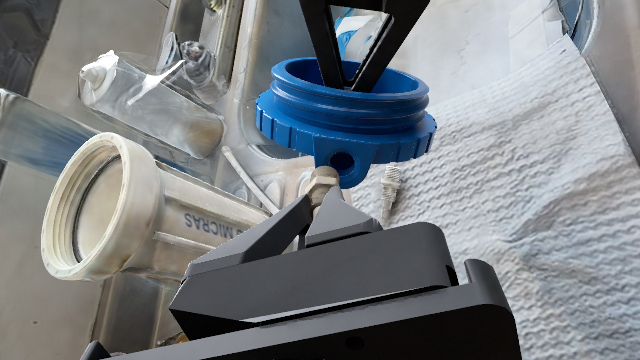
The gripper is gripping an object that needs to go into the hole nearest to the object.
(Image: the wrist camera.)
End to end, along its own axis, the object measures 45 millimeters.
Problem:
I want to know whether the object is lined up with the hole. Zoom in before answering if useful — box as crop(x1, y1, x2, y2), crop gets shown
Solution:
crop(290, 110, 390, 210)
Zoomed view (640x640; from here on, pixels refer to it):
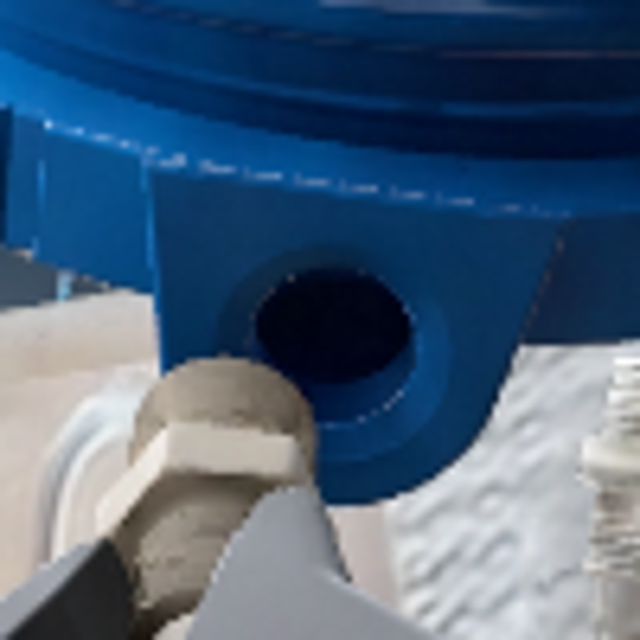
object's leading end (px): (224, 433)
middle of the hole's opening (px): (331, 356)
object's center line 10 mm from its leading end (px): (219, 505)
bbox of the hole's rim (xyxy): [224, 256, 439, 452]
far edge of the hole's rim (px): (322, 453)
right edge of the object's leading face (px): (316, 439)
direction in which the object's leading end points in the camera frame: [0.04, -0.51, 0.86]
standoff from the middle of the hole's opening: 22.5 mm
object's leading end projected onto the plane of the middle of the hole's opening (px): (239, 313)

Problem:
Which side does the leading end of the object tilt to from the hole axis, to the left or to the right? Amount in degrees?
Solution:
1 deg left

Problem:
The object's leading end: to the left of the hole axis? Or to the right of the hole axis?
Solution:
left

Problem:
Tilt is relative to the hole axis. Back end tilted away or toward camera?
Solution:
away

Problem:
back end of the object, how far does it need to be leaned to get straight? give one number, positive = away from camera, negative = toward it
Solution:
-5°

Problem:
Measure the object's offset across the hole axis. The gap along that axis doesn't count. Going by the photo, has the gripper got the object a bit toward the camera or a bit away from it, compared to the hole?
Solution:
A bit toward the camera, 3.0 mm.
